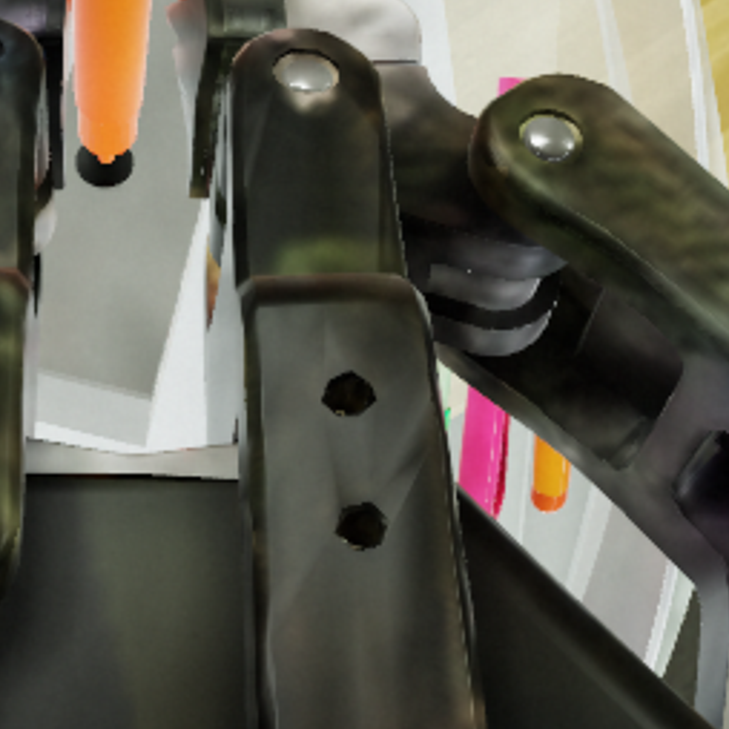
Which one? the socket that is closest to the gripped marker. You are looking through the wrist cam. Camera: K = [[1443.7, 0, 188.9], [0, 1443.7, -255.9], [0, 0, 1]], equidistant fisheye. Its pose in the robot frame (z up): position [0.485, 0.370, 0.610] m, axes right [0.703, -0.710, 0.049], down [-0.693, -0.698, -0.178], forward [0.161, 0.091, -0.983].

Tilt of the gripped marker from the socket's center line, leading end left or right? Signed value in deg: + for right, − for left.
0

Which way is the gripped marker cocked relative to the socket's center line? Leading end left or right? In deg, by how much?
0 deg

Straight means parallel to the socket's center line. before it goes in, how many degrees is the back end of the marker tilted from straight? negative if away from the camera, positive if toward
+4°

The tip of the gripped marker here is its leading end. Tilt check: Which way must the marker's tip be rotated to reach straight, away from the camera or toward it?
The tip must be rotated 4° toward the camera.

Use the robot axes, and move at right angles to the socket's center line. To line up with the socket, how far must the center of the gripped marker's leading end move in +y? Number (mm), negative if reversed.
5.3

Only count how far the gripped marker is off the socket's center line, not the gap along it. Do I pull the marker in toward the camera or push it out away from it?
Push it out away from the camera, 9.4 mm.

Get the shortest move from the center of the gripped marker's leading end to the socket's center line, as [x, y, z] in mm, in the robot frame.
[5.4, 5.3, -5.4]

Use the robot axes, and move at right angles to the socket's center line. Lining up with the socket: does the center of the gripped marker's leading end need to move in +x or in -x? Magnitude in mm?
+x, 5.4 mm
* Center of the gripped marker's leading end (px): (106, 159)
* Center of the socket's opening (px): (104, 162)
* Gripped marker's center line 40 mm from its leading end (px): (111, 18)
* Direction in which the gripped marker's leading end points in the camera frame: [-0.06, 0.66, 0.75]

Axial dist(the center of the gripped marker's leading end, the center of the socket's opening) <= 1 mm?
No
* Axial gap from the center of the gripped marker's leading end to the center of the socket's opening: 17.8 mm
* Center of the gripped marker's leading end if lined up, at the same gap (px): (106, 104)
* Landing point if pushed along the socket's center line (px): (104, 214)
